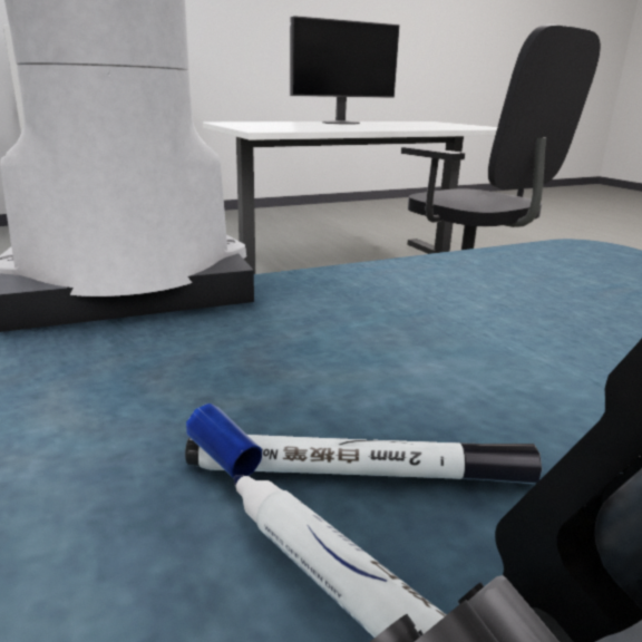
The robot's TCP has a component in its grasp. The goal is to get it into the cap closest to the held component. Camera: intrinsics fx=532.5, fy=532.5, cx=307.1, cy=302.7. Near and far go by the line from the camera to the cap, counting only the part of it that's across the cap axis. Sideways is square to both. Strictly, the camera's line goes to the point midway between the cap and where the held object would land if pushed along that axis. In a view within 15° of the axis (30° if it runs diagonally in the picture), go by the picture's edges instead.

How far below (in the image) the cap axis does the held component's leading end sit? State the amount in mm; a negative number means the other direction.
6.6
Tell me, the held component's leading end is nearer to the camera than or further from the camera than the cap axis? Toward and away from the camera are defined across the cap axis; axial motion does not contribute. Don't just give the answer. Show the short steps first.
Leading end at (235, 477), cap at (247, 462)
Gap along the axis ≈ 2.4 mm
Pushed straight in, it lands at (231, 473)
Its miss has a component of 4.5 px nearer to the camera
Scale that way ≈ 1.54 px/mm
Offset = 4.5 / 1.54 = 2.9 mm
Answer: Nearer
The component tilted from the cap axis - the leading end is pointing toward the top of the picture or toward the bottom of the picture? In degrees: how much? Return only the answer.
Down, 3 deg
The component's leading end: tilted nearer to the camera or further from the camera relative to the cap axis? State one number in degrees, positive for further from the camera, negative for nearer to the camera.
15
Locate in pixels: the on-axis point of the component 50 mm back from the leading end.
(320, 550)
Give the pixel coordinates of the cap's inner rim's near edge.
(240, 455)
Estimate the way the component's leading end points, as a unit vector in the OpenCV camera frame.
[-0.60, -0.17, 0.78]
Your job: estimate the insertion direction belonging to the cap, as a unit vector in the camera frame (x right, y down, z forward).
[-0.68, -0.38, 0.63]
